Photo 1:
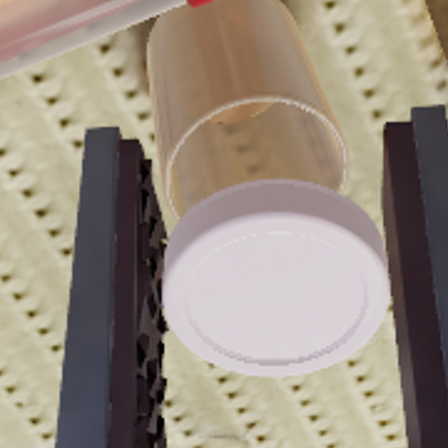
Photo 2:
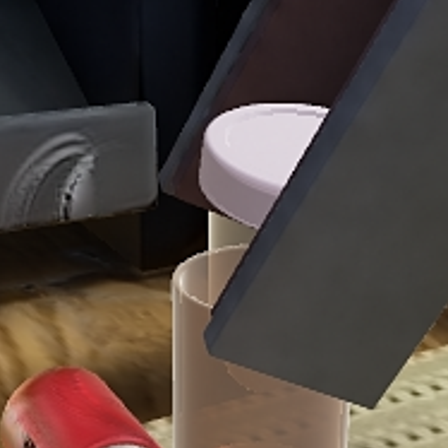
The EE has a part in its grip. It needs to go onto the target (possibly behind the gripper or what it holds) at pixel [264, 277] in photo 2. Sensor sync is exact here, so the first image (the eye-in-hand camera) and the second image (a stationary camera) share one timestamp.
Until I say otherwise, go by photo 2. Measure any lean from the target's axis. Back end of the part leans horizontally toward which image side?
Right

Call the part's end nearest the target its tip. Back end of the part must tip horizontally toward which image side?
Left

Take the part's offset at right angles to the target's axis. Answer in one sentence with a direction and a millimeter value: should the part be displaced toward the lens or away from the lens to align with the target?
It should be displaced 0.9 mm toward the lens.

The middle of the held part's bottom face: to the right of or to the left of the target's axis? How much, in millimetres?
Right, 4.0 mm

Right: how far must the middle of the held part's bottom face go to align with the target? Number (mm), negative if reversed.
-4.0

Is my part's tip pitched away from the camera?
Yes.

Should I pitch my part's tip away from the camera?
No.
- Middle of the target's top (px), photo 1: (257, 177)
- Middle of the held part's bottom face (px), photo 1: (274, 263)
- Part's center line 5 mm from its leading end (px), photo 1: (275, 297)
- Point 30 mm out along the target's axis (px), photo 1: (308, 361)
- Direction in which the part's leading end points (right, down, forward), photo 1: [-0.01, -0.58, 0.82]
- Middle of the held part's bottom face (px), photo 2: (302, 190)
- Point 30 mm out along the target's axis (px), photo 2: (270, 18)
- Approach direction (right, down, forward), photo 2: [-0.02, 0.95, 0.32]
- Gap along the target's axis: 10.4 mm
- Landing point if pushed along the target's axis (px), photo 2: (299, 275)
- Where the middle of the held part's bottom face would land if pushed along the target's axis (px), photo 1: (259, 207)

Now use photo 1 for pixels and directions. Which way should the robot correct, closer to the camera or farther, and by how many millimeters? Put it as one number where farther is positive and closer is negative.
-4.1 mm
